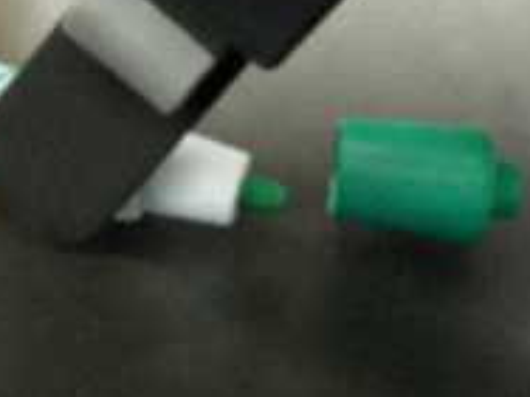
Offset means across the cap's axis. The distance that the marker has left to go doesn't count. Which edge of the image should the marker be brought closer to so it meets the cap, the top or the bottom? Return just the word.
top

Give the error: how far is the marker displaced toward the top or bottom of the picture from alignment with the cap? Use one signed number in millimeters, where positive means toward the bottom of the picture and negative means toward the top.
+6.1 mm

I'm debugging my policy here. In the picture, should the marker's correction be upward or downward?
Upward

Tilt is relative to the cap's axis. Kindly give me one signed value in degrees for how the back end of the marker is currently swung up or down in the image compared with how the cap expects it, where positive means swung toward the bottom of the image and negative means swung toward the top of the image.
-9°

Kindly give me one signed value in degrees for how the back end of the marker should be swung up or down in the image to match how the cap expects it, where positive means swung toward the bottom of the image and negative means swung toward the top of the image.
+9°
